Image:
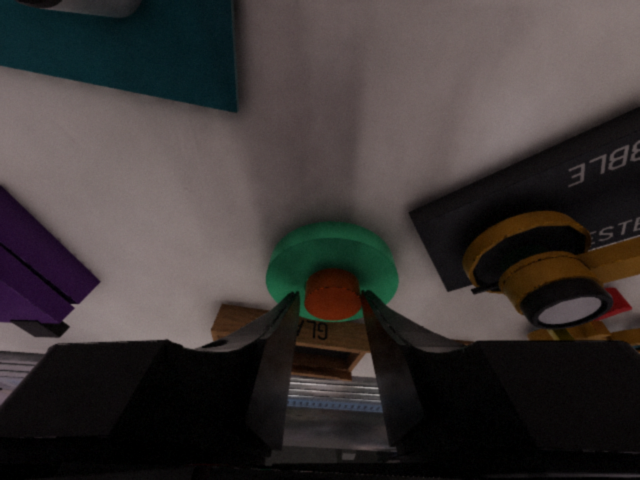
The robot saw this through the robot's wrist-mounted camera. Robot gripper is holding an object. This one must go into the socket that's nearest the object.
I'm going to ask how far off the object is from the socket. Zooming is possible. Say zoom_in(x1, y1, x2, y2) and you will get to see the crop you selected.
zoom_in(300, 220, 410, 330)
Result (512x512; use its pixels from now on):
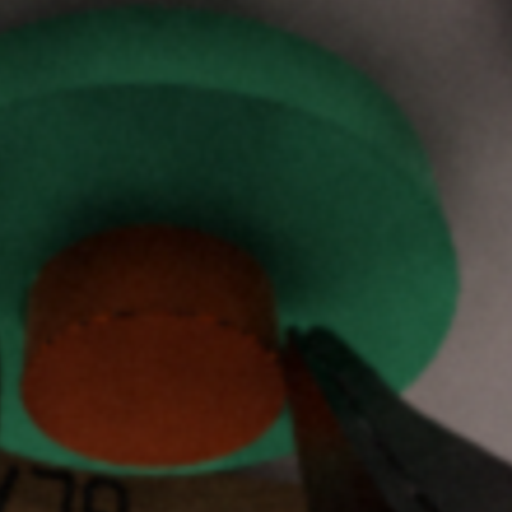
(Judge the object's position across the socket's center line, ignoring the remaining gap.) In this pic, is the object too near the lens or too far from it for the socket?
Too near
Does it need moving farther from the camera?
Yes.
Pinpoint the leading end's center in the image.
[151, 308]
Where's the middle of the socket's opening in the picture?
[145, 318]
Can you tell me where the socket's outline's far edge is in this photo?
[145, 390]
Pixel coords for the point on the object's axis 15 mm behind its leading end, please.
[153, 397]
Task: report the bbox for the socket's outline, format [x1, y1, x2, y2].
[19, 234, 272, 390]
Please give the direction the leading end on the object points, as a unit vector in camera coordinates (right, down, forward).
[0.02, -0.64, 0.77]
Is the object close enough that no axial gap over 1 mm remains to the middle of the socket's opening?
Yes
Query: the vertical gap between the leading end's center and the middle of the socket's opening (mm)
1 mm
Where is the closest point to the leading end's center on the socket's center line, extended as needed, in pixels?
[145, 322]
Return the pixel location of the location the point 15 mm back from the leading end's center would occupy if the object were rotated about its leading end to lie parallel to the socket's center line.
[151, 398]
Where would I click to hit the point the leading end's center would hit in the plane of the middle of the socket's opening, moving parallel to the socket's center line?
[151, 304]
